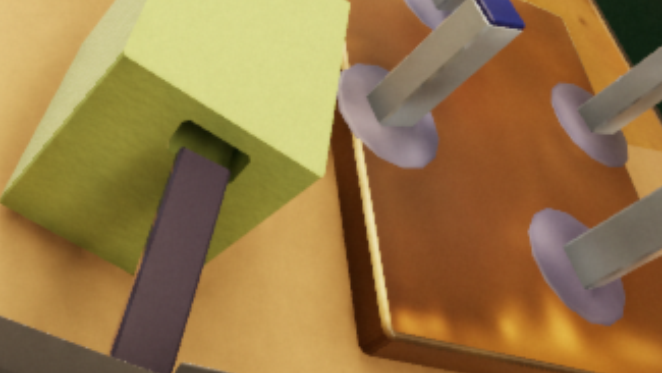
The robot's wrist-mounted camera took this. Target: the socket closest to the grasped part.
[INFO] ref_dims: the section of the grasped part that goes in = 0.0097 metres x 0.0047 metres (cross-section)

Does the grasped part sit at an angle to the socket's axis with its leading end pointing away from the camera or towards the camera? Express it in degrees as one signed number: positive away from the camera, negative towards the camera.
-12

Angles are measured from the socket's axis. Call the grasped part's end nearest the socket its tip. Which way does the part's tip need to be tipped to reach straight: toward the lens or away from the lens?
Away from the lens, by 12°.

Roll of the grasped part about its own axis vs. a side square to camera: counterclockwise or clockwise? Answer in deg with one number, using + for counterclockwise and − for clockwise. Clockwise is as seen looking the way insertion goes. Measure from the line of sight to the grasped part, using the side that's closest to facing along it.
-18

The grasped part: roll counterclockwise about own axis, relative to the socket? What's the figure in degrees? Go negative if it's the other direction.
3

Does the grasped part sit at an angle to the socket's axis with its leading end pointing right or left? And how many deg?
1° right

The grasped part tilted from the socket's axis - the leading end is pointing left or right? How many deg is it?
1° right

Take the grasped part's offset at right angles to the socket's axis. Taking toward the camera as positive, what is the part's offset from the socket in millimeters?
2.4 mm

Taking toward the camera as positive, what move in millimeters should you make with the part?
-2.4 mm
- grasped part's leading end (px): (204, 161)
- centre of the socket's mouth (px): (207, 152)
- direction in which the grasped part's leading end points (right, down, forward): [0.24, -0.76, 0.60]

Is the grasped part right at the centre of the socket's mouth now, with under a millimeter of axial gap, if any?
no
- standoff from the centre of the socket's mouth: 3.8 mm
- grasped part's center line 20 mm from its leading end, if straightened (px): (171, 268)
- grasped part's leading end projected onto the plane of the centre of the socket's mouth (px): (209, 143)
